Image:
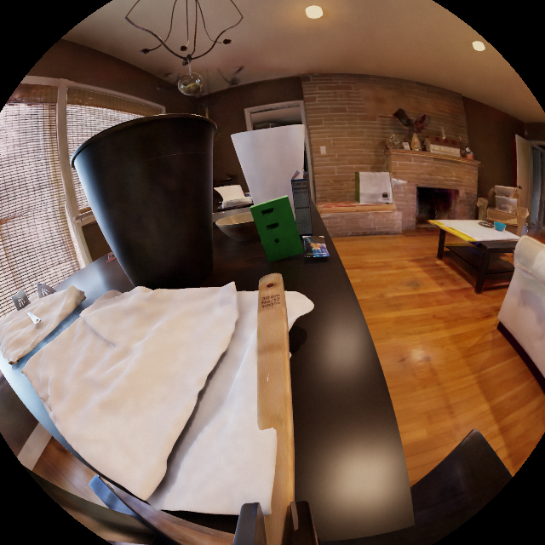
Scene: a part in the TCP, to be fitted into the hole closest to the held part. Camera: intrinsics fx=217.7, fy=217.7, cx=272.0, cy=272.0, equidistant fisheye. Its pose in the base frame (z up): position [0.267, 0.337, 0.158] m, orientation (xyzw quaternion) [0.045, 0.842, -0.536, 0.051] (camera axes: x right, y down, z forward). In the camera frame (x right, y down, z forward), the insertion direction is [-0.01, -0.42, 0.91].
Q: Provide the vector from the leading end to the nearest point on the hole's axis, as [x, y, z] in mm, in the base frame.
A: [-3.2, 0.0, 2.8]

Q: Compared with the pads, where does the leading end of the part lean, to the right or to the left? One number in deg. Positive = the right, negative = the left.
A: 4

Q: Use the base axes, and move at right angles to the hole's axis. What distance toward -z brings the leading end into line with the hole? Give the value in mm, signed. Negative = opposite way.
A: -3

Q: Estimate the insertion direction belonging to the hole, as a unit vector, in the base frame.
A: [-0.01, -1.00, 0.00]

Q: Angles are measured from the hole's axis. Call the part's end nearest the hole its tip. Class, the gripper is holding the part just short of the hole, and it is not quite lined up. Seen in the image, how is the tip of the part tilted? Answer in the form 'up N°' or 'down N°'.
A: up 4°

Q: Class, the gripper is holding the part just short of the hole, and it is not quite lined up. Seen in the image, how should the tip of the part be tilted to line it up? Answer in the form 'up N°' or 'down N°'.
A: down 4°

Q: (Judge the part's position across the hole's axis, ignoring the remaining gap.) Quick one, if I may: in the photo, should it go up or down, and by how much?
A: Up, 3 mm

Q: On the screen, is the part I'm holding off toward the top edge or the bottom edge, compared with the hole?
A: bottom

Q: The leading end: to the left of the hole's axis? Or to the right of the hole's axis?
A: Left

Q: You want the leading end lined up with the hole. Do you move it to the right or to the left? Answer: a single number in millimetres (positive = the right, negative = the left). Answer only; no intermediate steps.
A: 3
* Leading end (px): (270,276)
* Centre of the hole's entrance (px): (272,226)
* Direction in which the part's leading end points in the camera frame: [-0.03, -0.48, 0.88]

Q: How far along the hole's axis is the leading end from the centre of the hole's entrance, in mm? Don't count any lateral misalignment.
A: Can't tell exactly from nearly end-on: roughly 190 to 231 mm. A look from the side would settle it.
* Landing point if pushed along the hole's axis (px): (270,228)
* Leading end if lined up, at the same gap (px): (273,273)
